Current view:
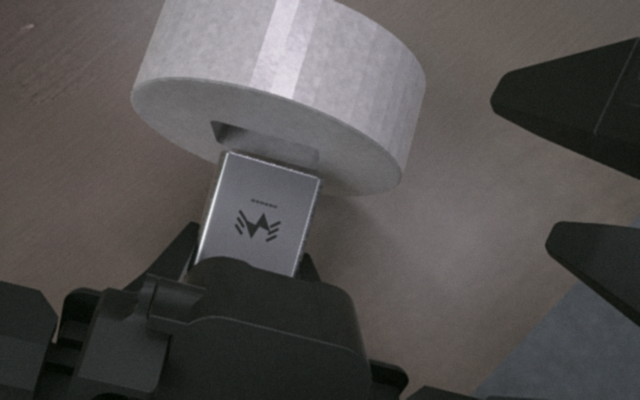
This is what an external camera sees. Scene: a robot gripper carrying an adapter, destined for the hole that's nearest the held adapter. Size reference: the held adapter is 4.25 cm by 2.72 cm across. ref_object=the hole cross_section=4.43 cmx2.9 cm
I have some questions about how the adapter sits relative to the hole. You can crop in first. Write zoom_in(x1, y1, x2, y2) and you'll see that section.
zoom_in(150, 20, 400, 270)
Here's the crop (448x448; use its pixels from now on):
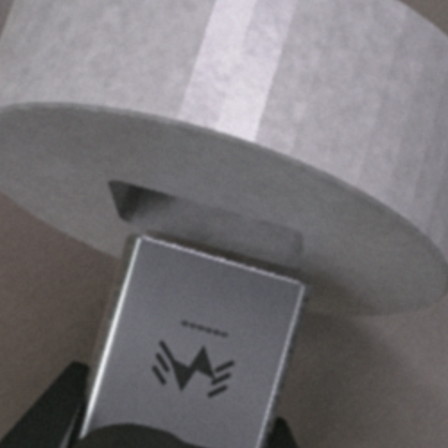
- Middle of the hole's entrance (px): (207, 225)
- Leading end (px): (218, 259)
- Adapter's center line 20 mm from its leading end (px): (194, 343)
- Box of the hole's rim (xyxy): [105, 177, 304, 270]
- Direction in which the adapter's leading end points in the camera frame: [0.28, -0.96, 0.01]
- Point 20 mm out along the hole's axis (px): (181, 308)
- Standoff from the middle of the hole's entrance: 5 mm
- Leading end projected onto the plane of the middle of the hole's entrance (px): (224, 239)
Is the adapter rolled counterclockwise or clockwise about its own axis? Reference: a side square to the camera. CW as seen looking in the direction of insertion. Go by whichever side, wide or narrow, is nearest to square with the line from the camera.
Clockwise
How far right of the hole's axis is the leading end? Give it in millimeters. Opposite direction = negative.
5
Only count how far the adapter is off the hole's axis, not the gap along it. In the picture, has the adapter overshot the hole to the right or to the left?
It has overshot to the right.
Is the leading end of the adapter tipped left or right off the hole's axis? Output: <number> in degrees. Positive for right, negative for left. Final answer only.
-1
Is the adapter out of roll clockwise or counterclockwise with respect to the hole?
Clockwise
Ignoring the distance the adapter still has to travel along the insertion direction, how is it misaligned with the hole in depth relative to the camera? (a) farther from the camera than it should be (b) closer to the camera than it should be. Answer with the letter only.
a
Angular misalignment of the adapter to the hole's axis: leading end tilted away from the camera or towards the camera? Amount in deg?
14° towards
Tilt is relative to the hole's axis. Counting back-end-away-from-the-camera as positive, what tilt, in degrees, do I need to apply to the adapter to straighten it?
-14 degrees
